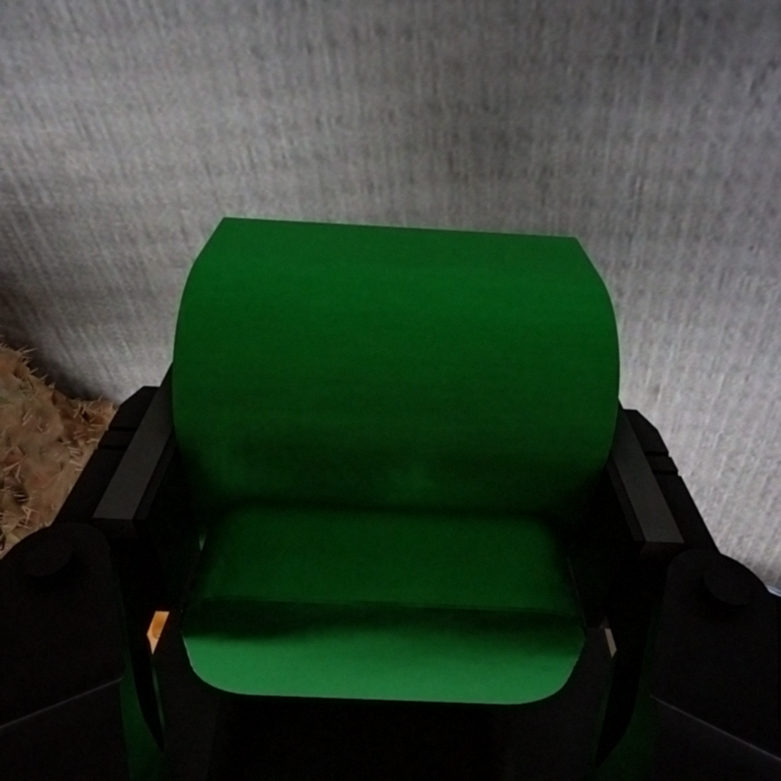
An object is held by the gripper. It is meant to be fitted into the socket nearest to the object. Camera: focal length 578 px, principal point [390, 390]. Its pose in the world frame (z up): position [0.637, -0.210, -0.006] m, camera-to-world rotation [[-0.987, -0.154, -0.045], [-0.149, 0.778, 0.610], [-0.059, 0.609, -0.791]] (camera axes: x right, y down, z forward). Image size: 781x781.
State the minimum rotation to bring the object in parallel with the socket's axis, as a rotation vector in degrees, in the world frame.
[-1, 0, 0]

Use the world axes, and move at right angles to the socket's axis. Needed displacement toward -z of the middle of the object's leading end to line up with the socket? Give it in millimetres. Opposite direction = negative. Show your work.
Move to the right ≈ -0.9 mm, along [-1.00, -0.09, -0.01]
Move away from the viewer ≈ -5.7 mm, along [0.01, 0.00, -1.00]
z: -0.9 × -0.01 + -5.7 × -1.0 = 5.7 mm
So: -5.7

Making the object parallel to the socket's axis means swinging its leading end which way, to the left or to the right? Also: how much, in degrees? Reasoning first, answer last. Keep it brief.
Leading end at [382, 563]
50 mm back along its center line: [397, 356]
If it were straight, that would be at [398, 358]
The difference has a component of 0.6 px to the left
At about 6.76 px/mm, that's 0.6 / 6.76 = 0.1 mm
Its tail end leans asin(0.1 / 50) = 0° that way
So: 0°

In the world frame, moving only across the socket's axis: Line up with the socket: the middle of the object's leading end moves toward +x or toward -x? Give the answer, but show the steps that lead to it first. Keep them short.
Move to the right ≈ -0.9 mm, along [-1.00, -0.09, -0.01]
Move away from the viewer ≈ -5.7 mm, along [0.01, 0.00, -1.00]
x: -0.9 × -1.0 + -5.7 × 0.01 = 0.8 mm
So: +x

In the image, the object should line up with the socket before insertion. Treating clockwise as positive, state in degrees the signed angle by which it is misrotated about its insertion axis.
-3°

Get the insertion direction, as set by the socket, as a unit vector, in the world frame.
[-0.09, 1.00, 0.00]

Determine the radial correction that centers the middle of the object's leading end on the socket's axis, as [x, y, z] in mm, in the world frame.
[0.8, 0.1, 5.7]

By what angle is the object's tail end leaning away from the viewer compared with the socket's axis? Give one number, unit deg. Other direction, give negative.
1

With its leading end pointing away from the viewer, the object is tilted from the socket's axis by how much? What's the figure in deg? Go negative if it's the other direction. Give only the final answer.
-1

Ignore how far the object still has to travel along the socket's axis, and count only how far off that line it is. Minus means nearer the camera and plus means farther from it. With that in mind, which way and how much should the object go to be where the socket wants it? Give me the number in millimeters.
-5.7 mm

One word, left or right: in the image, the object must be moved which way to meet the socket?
left

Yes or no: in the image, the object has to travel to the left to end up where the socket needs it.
Yes

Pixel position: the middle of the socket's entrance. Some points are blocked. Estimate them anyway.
[369, 671]

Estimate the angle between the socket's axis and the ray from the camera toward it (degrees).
26

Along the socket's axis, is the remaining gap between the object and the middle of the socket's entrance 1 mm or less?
no

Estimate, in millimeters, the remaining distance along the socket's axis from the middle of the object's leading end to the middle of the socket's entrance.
32.3 mm

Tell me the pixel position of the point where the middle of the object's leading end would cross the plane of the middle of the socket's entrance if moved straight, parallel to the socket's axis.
[375, 647]
